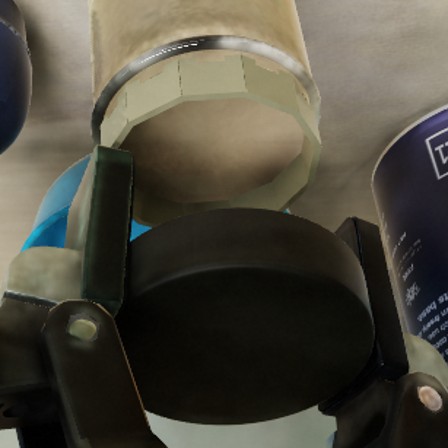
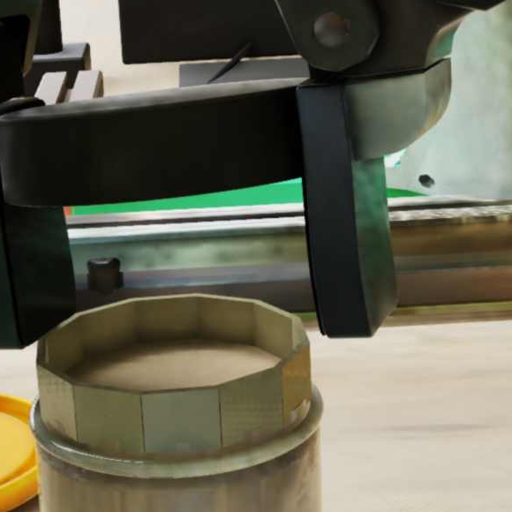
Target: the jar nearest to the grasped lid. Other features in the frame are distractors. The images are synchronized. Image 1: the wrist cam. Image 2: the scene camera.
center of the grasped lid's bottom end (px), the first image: (230, 301)
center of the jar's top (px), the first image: (211, 172)
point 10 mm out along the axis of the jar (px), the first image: (216, 212)
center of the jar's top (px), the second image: (171, 339)
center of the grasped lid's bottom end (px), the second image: (170, 183)
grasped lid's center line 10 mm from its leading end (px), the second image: (162, 117)
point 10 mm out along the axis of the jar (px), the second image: (167, 280)
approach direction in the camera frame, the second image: [0.05, 0.95, 0.30]
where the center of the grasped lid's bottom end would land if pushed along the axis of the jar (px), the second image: (180, 350)
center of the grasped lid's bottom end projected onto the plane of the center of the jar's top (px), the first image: (216, 187)

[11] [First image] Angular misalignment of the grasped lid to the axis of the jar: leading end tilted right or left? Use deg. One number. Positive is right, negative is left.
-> 2

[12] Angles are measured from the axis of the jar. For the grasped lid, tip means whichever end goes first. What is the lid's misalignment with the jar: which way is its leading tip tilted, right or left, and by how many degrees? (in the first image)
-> Right, 2 degrees

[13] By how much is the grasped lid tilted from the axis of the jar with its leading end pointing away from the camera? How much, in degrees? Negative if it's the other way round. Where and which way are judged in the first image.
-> 10

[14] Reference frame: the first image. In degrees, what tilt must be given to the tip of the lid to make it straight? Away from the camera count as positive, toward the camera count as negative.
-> -10°

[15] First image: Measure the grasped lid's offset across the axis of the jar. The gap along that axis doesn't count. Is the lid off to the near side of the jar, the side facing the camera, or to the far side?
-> far

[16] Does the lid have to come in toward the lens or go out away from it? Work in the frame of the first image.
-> in

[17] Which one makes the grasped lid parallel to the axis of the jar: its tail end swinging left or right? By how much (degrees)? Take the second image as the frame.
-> right, 4°
